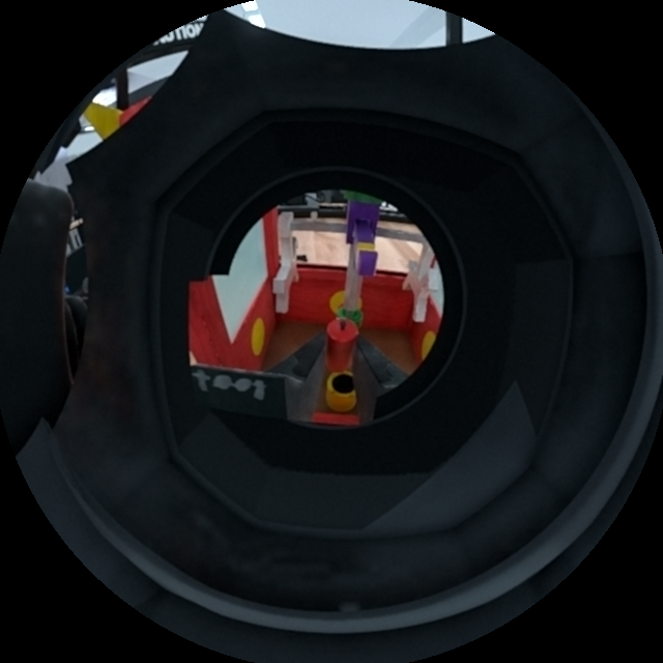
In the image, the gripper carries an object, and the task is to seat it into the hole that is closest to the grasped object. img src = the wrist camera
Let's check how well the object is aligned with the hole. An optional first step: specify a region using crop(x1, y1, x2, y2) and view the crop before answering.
crop(270, 280, 410, 420)
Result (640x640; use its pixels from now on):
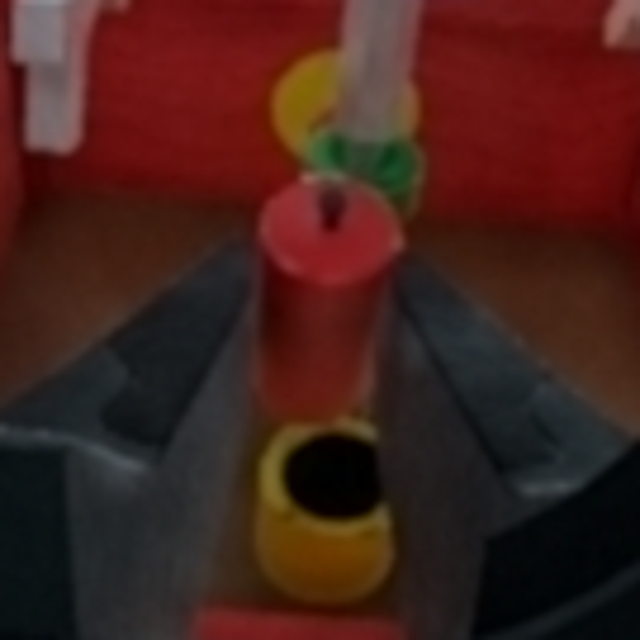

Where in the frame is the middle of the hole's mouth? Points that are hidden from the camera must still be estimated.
(336, 474)

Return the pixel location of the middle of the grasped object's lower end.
(309, 381)

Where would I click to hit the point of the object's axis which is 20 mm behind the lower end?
(321, 290)

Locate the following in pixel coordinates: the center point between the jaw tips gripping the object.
(318, 289)

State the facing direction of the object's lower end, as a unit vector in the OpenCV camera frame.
[-0.04, 0.61, 0.79]

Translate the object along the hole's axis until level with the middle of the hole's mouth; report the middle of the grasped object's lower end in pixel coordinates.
(301, 446)

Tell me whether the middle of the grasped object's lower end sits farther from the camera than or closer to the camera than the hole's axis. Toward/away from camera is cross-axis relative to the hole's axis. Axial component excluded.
Farther

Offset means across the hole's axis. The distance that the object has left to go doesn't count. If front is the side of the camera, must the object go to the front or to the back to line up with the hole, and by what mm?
To the front, 4.0 mm.

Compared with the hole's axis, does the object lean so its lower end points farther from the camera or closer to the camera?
Farther
